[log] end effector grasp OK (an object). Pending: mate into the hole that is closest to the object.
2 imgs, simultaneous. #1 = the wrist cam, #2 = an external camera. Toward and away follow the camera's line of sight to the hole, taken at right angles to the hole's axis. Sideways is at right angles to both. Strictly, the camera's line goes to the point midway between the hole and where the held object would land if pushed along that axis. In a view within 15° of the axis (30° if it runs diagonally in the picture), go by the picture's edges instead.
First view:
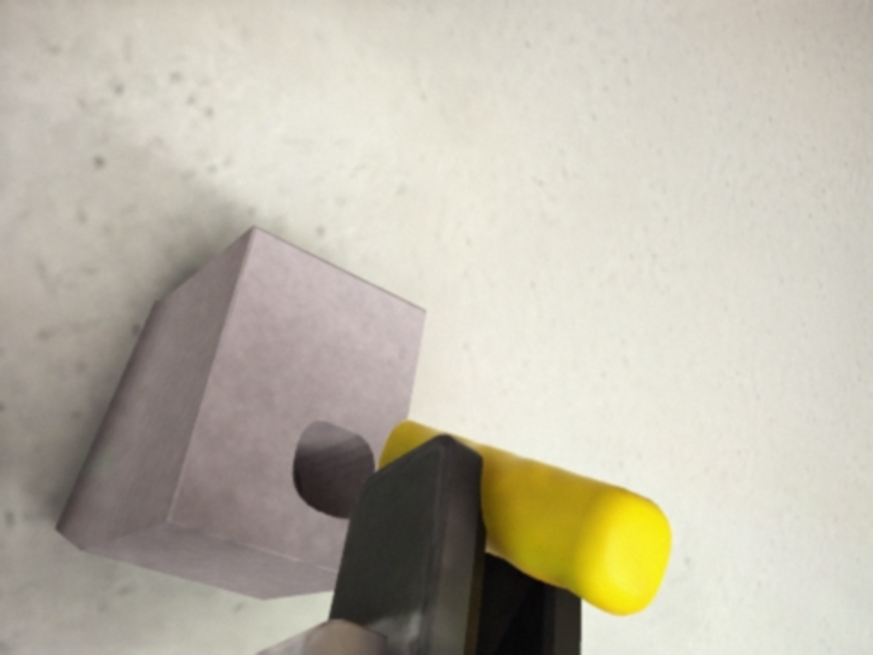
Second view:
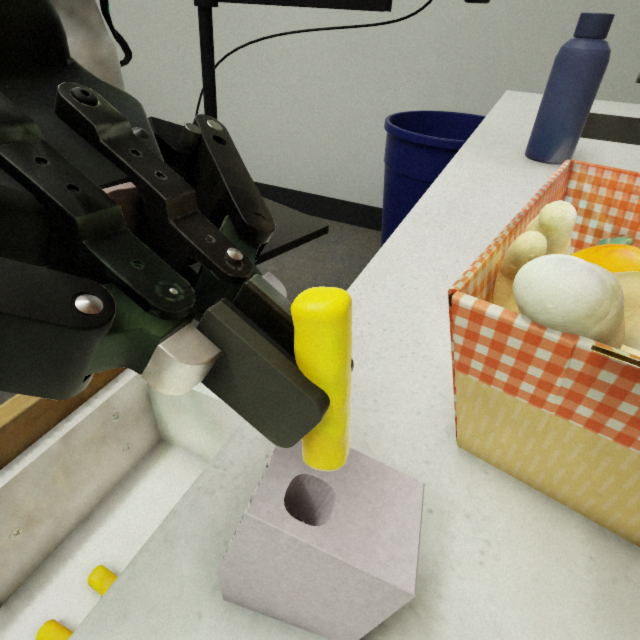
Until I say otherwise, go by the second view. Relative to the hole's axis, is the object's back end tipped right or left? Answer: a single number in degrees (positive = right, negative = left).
-22
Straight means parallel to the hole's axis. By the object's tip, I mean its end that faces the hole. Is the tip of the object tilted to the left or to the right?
The tip is tilted to the right.
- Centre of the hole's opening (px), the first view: (335, 469)
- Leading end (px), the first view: (407, 461)
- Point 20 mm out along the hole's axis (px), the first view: (400, 447)
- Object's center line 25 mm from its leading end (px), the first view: (494, 498)
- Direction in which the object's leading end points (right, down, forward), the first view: [-0.49, -0.06, 0.87]
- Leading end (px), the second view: (327, 457)
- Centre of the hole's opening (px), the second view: (310, 499)
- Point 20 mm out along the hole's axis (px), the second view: (332, 465)
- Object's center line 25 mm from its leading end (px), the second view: (324, 390)
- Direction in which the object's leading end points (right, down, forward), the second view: [0.03, 0.85, 0.52]
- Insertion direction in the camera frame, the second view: [-0.33, 0.74, 0.59]
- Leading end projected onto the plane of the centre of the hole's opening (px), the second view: (302, 496)
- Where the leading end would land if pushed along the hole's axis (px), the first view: (333, 483)
